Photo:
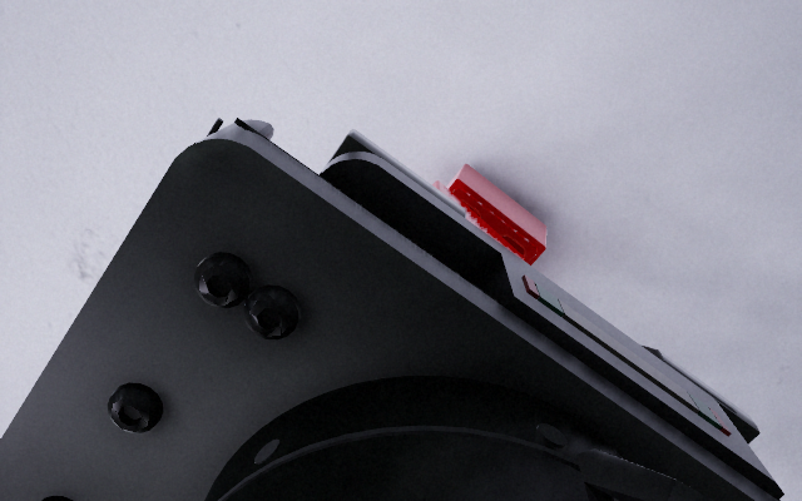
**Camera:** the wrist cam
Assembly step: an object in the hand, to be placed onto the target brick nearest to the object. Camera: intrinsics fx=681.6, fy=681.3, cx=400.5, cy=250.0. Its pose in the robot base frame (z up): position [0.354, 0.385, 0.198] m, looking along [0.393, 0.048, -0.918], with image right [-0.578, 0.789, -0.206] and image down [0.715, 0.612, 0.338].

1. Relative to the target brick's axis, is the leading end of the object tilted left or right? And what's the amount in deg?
10° left

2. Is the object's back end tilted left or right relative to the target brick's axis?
right

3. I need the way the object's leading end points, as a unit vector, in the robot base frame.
[0.11, -0.14, -0.98]

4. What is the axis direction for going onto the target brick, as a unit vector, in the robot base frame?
[0.00, 0.00, -1.00]

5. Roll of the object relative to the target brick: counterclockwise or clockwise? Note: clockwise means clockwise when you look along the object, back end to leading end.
clockwise

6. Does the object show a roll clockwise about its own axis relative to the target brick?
yes

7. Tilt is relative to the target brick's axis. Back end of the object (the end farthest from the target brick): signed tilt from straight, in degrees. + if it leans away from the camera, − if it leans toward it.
-4°

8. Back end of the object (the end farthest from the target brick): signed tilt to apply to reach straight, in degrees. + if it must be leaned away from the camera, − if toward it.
4°

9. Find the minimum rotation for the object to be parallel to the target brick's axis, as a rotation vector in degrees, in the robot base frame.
[8, 6, 0]

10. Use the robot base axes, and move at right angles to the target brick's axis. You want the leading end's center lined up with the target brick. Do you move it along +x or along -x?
-x
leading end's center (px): [440, 259]
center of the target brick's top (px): [466, 256]
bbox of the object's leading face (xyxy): [358, 179, 523, 333]
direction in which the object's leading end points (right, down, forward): [0.03, -0.34, 0.94]
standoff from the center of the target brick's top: 8.4 mm
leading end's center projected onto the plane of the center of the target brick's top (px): [445, 248]
